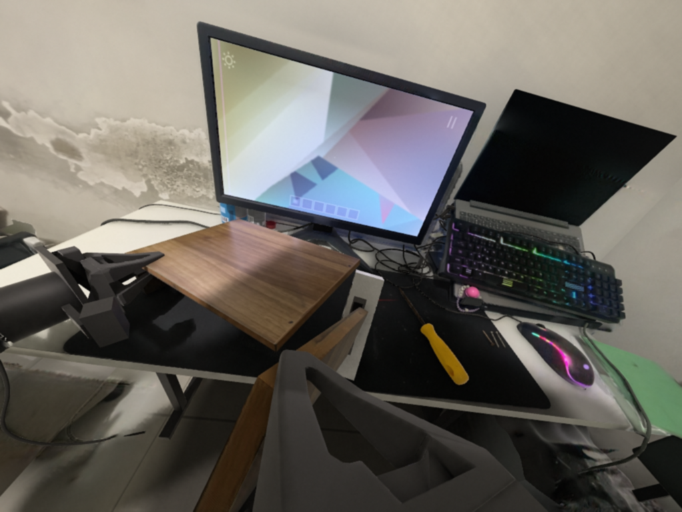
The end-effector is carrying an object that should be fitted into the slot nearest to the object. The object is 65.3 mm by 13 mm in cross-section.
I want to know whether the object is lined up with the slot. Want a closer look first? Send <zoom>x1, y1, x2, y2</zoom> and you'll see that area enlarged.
<zoom>170, 152, 530, 512</zoom>
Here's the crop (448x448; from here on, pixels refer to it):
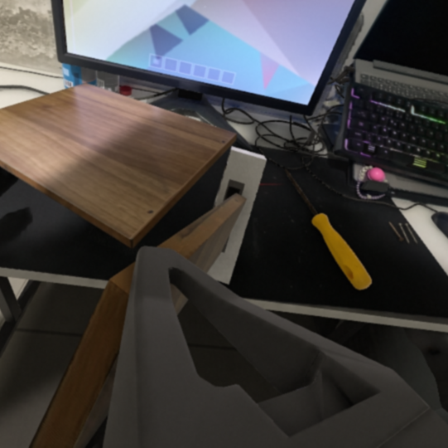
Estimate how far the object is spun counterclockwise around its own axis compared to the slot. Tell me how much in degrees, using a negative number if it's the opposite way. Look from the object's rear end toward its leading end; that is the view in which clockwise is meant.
-9.3
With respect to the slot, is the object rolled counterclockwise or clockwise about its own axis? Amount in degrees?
9.3 degrees clockwise
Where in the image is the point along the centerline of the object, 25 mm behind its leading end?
(222, 229)
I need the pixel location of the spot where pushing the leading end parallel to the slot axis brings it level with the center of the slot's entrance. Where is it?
(228, 217)
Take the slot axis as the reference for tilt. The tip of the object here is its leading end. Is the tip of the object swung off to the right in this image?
Yes.
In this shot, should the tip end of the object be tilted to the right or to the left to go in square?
It should be tilted to the left.
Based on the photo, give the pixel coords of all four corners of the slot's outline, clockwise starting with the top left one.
(228, 186), (241, 189), (224, 246), (212, 242)
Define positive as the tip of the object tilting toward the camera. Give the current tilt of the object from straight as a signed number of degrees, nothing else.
-8.7
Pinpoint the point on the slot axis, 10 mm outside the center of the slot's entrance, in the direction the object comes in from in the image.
(226, 220)
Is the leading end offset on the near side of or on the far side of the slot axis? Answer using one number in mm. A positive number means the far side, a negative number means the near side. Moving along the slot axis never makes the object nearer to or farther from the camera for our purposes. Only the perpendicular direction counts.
1.4
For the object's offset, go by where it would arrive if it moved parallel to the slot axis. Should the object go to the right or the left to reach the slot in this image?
The left
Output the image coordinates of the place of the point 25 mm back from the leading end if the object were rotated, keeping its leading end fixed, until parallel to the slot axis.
(226, 234)
